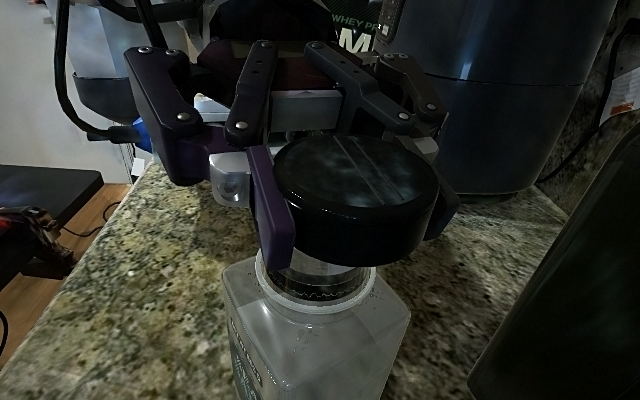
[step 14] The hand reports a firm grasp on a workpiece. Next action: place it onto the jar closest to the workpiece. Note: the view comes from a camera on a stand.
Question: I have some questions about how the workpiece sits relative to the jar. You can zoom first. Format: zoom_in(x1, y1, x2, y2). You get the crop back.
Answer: zoom_in(150, 60, 490, 400)
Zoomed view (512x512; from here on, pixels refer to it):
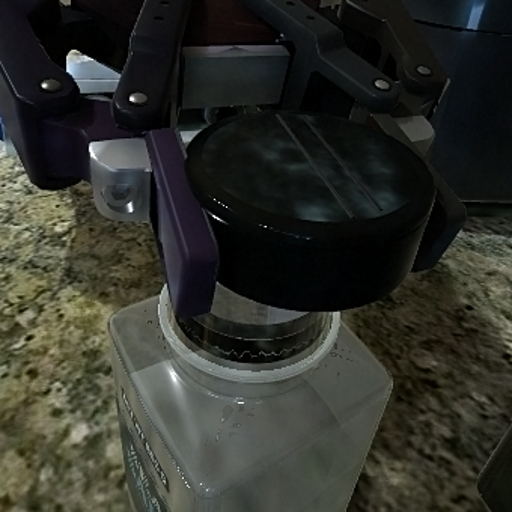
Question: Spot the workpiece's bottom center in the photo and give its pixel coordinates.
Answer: [297, 230]
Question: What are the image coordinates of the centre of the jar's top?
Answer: [254, 264]
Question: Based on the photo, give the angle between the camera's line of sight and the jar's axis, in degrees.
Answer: 49.1
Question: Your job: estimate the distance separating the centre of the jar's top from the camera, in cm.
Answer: 14.7 cm
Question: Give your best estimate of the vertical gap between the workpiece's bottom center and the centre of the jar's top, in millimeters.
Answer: 25
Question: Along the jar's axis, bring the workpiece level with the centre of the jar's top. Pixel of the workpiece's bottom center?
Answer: [286, 302]
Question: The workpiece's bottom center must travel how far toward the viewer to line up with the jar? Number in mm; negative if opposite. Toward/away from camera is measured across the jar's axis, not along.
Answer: -14
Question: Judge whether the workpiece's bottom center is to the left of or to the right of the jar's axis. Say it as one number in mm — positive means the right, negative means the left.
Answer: 10
